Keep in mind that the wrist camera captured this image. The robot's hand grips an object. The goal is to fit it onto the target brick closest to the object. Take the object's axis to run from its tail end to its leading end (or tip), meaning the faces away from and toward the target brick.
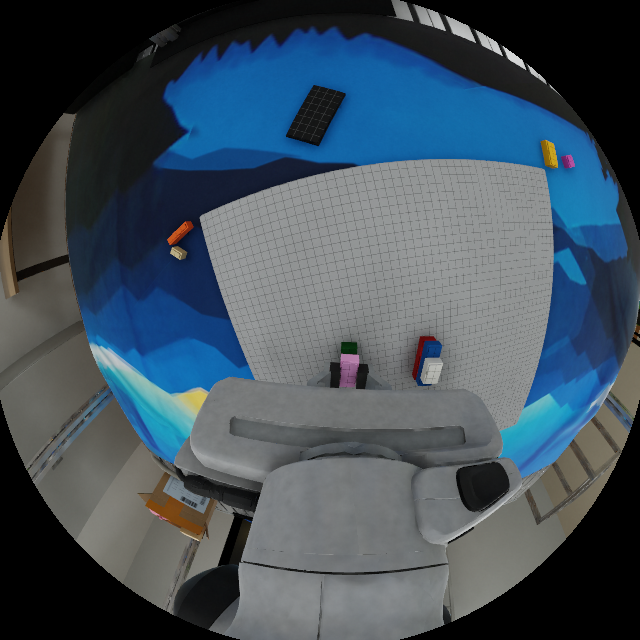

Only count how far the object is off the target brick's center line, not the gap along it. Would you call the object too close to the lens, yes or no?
Yes
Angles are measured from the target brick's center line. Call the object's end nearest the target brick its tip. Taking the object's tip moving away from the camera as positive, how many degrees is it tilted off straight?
-8°
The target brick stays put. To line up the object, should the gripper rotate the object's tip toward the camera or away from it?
Rotate the tip 8° away from the camera.
